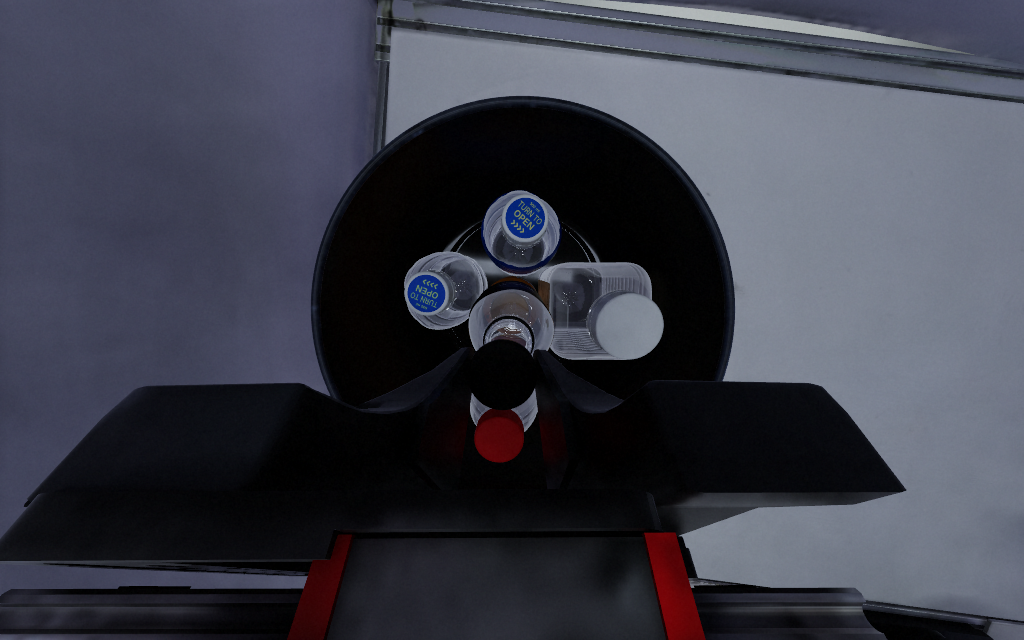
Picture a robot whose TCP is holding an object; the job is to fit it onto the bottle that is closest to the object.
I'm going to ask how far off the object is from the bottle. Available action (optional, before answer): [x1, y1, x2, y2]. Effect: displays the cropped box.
[410, 280, 560, 430]
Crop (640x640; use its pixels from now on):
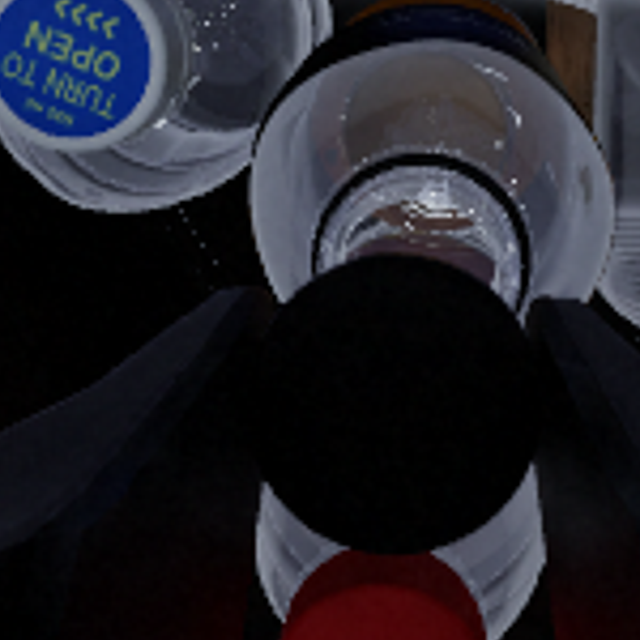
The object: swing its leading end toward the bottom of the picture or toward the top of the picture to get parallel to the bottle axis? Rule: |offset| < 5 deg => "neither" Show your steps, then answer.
Leading end at (397, 392)
10 mm back along its center line: (394, 403)
If it were straight, that would be at (391, 424)
The difference has a component of 19.7 px toward the top of the picture
At about 9.71 px/mm, that's 19.7 / 9.71 = 2.0 mm
Its tail end leans asin(2.0 / 10) = 12° that way, so its leading end points toward the bottom of the picture
Final answer: Up
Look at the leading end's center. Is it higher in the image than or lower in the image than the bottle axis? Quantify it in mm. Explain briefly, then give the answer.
Leading end at (397, 392), bottle at (417, 282)
Gap along the axis ≈ 33.0 mm
Pushed straight on, it lands at (411, 314)
Its miss has a component of 32.5 px toward the bottom of the picture
Scale that way ≈ 7.43 px/mm
Offset = 32.5 / 7.43 = 4.4 mm
Final answer: 4.4 mm lower
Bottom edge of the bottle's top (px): (417, 374)
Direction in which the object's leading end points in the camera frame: [0.00, 0.06, 1.00]
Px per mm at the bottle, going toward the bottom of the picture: 7.5
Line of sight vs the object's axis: 6 deg
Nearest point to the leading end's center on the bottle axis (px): (404, 353)
